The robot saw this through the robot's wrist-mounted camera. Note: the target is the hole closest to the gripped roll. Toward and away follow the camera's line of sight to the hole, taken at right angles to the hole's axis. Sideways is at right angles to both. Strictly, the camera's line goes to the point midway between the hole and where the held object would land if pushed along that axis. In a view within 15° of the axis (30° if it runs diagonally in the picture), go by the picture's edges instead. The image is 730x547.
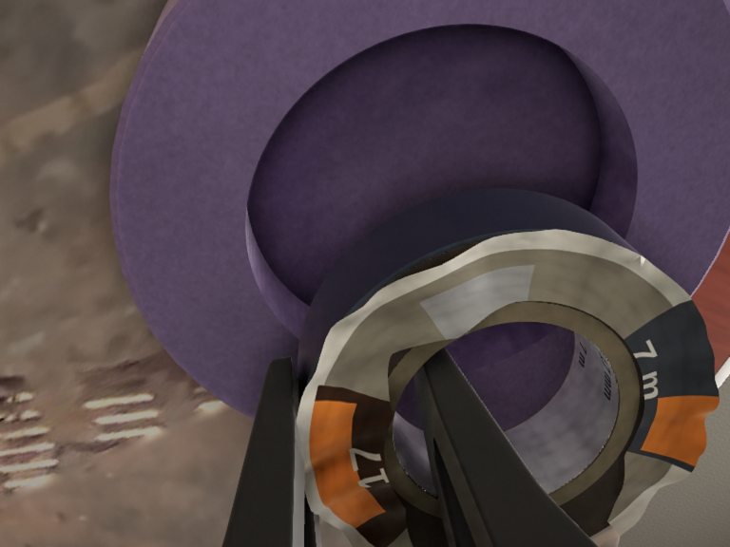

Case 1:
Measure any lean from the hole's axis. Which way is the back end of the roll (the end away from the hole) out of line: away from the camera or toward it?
Toward it

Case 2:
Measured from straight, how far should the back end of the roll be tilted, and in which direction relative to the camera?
8°, away from the camera

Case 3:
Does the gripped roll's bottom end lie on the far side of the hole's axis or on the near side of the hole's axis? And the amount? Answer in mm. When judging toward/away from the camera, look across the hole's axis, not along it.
Far side, 22.7 mm
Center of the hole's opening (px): [446, 228]
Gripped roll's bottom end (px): [477, 357]
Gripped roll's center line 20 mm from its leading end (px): [511, 432]
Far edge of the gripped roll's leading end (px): [533, 477]
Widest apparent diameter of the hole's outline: 405 px
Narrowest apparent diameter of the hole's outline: 338 px
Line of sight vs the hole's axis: 33°
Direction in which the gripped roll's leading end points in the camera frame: [-0.11, -0.43, 0.90]
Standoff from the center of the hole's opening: 5.9 mm
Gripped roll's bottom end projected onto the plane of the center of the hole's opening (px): [467, 336]
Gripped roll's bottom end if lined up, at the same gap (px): [455, 247]
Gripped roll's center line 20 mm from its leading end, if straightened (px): [514, 445]
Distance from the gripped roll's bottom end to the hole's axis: 23.1 mm
